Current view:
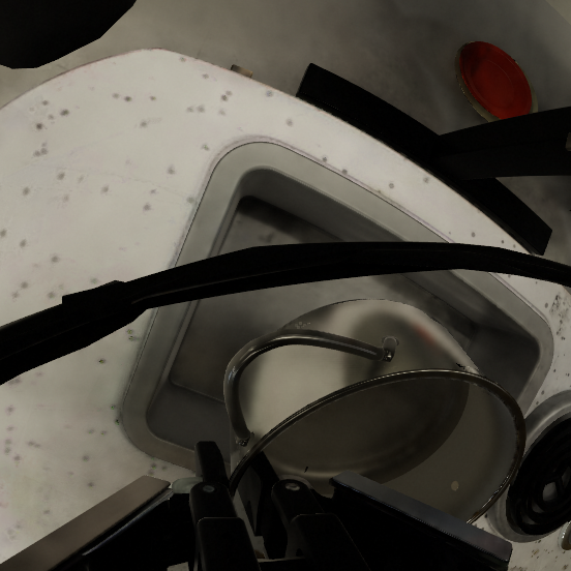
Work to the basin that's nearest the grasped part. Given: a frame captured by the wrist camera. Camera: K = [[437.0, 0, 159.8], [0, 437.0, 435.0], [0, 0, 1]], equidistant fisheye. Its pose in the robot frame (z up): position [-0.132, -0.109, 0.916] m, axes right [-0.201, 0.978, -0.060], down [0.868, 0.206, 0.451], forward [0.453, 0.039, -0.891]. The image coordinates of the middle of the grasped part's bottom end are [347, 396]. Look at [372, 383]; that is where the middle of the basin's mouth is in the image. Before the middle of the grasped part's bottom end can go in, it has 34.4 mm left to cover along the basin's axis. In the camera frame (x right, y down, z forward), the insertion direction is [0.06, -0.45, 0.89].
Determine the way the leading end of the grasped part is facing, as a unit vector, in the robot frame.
[-0.34, -0.06, -0.94]
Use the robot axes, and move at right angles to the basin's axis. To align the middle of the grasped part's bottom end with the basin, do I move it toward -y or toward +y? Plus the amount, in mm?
29 mm +y
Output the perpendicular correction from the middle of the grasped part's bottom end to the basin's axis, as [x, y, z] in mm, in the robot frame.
[-1.8, 28.6, 0.0]
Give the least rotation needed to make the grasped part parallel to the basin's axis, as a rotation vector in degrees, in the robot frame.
[4, -20, 0]
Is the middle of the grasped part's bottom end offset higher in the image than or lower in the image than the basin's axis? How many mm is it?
4 mm higher
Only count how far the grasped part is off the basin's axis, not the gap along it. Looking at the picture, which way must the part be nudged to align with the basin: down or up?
Down
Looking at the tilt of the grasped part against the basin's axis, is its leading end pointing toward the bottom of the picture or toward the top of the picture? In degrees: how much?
20.3 degrees up
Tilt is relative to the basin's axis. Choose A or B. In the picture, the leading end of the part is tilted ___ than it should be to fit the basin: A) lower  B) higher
B
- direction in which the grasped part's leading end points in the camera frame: [0.06, -0.73, 0.68]
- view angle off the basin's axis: 30.5 degrees
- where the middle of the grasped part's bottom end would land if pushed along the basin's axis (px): [327, 373]
